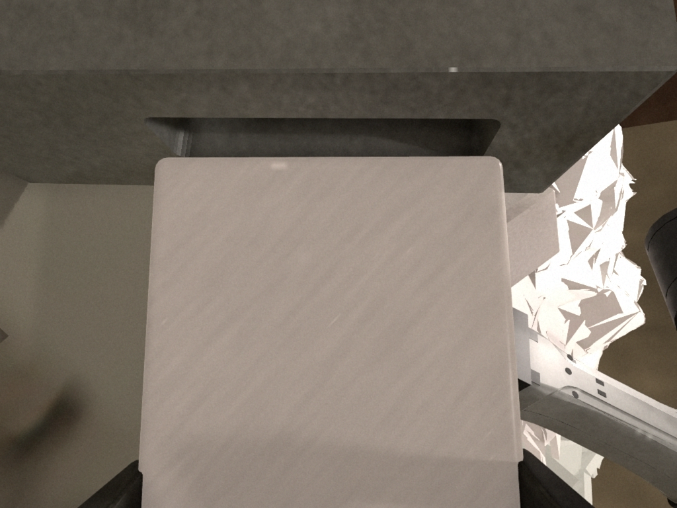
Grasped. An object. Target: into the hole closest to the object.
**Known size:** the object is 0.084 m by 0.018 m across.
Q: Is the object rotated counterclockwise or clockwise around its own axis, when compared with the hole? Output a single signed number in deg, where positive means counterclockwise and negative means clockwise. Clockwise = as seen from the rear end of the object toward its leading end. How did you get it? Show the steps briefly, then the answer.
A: Across its leading end, its midline runs from [168, 167] to [489, 165]
Matched to the hole, that would run from [175, 172] to [494, 160]
So it's rolled about 6° clockwise
So: -6

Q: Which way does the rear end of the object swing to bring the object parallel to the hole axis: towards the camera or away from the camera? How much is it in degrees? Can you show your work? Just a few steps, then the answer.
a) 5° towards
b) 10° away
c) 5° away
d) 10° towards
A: If it were straight, the object would be seen about 65° from end-on
It's seen about 70° from end-on
Its rear end leans 70 - 65 = 5° away from the camera, so its leading end points towards the camera
So: a

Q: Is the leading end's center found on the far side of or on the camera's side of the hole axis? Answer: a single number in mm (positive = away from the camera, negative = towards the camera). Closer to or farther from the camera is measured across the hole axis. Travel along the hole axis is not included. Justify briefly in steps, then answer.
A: Leading end at [330, 166], hole at [319, 141]
Gap along the axis ≈ 7.2 mm
Pushed straight in, it lands at [331, 141]
Its miss has a component of 0.5 px towards the camera
Scale that way ≈ 1.88 px/mm
Offset = 0.5 / 1.88 = 0.3 mm
So: -0.3

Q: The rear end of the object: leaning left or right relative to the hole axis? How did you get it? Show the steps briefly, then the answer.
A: Leading end at [330, 166]
50 mm back along its center line: [331, 365]
If it were straight, that would be at [317, 366]
The difference has a component of 14.7 px right
At about 4.23 px/mm, that's 14.7 / 4.23 = 3.5 mm
Its rear end leans asin(3.5 / 50) = 4° that way, so its leading end points left
So: Right

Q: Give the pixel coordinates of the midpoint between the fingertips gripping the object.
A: [332, 470]

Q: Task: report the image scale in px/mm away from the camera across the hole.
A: 1.9

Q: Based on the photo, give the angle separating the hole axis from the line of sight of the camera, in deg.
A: 62°

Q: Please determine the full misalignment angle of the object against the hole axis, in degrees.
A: 6°
